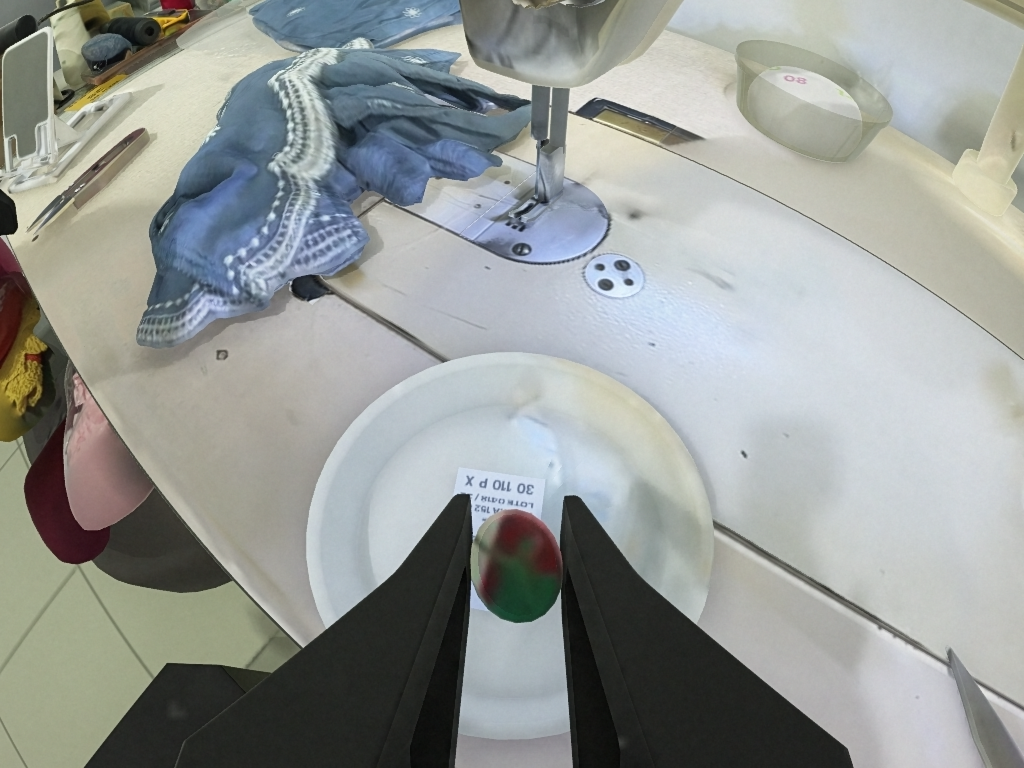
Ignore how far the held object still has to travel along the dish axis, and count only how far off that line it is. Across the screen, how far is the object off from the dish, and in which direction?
1.1 mm to the right
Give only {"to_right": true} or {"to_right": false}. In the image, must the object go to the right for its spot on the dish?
{"to_right": false}
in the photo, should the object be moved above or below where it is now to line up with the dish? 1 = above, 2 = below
1
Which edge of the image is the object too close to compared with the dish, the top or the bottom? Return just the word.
bottom
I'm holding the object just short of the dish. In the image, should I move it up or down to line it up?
up
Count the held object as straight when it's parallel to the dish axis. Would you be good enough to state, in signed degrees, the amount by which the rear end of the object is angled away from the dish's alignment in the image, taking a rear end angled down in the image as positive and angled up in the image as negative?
+7°
